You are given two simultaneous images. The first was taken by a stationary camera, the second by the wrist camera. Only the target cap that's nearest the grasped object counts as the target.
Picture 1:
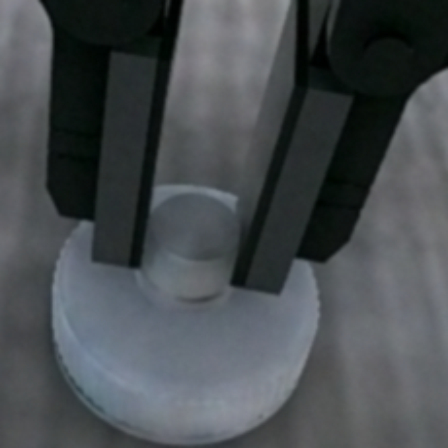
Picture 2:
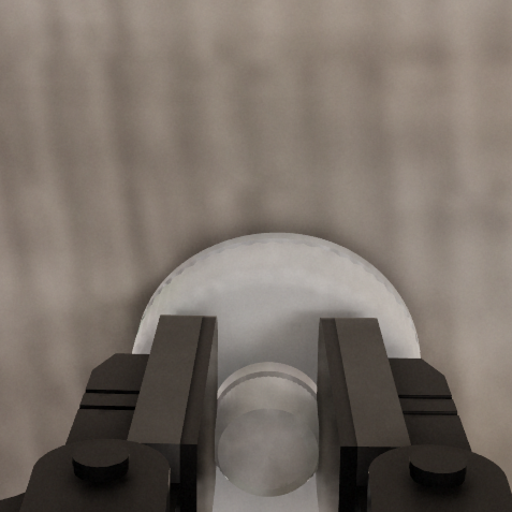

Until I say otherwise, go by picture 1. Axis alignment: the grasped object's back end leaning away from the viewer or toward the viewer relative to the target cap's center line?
away

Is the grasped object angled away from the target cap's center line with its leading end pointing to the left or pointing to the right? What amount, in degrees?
1 degree left

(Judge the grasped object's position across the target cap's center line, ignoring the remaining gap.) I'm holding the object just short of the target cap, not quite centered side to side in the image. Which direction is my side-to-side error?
Leftward.

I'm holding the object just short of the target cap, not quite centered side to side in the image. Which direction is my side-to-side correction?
Rightward.
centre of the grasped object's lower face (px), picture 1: (185, 273)
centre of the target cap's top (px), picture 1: (189, 280)
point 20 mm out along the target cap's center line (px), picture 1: (206, 188)
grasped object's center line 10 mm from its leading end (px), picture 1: (195, 228)
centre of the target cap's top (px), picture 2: (273, 408)
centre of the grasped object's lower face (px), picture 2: (268, 412)
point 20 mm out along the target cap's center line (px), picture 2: (269, 497)
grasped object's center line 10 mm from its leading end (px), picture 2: (267, 452)
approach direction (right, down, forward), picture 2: [0.05, -0.32, 0.94]
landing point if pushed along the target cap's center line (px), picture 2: (268, 407)
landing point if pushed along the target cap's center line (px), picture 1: (184, 278)
